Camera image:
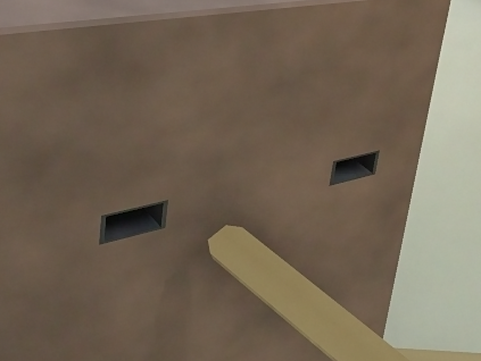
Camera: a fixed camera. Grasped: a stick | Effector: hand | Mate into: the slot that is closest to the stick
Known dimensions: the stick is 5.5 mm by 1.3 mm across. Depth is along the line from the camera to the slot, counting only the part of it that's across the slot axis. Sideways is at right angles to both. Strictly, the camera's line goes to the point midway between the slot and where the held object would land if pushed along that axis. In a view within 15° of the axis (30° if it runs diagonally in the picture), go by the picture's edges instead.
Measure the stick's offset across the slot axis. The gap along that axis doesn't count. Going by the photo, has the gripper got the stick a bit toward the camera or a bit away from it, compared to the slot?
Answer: A bit away from the camera, 5 mm.

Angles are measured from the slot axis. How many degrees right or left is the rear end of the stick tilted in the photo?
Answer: 4° right.

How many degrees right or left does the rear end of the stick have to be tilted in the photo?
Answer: 4° left.

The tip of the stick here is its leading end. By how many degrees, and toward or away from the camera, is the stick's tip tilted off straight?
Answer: 4 degrees, toward the camera.

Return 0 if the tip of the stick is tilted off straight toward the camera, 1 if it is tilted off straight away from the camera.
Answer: 0

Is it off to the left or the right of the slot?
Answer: right

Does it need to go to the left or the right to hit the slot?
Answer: left

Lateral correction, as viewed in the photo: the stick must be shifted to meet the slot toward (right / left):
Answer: Left

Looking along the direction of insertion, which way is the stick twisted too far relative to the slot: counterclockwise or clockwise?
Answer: counterclockwise

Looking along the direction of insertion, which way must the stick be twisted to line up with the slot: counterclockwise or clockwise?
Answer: clockwise

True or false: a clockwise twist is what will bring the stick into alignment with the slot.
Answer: True
